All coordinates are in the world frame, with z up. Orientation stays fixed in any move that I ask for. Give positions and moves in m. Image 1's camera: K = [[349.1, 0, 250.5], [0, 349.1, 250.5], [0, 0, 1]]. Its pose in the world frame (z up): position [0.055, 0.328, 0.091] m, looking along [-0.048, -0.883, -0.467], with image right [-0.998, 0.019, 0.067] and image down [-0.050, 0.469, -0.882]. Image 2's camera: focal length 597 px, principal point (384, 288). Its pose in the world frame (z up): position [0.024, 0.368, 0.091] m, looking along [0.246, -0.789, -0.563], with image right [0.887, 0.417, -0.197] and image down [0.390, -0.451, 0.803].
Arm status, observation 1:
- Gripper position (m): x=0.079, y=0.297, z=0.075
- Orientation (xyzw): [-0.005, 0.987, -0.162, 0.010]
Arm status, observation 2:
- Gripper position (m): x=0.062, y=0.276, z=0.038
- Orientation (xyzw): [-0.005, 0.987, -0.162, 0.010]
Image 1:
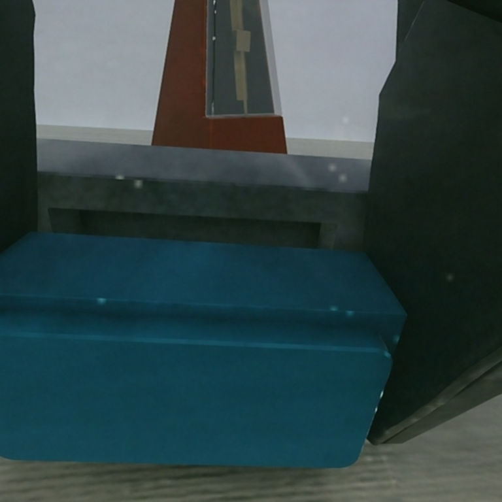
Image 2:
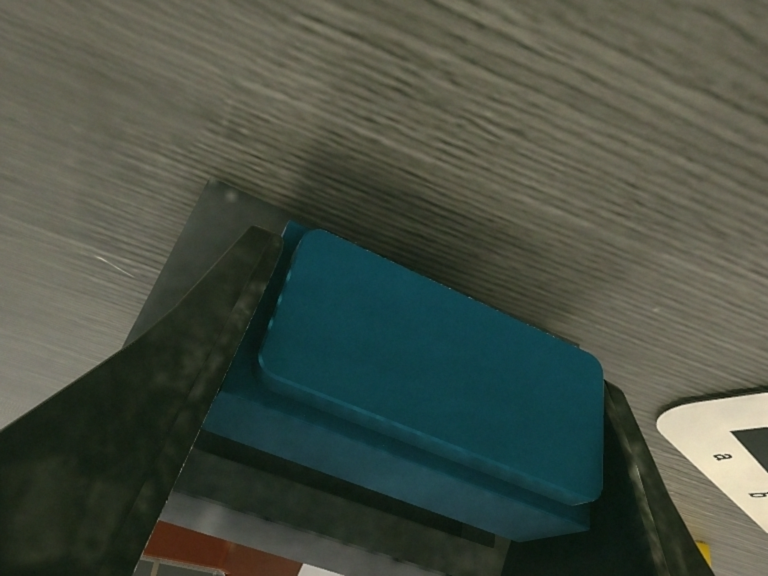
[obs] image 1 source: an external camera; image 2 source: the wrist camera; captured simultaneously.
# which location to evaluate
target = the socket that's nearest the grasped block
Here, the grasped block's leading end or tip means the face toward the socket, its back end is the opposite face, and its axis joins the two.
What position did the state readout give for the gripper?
x=0.062, y=0.276, z=0.038
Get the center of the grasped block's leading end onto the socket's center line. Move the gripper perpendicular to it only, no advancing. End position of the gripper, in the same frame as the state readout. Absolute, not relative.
x=0.064, y=0.276, z=0.036
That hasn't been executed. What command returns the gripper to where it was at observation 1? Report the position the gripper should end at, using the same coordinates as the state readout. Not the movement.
x=0.079, y=0.297, z=0.075
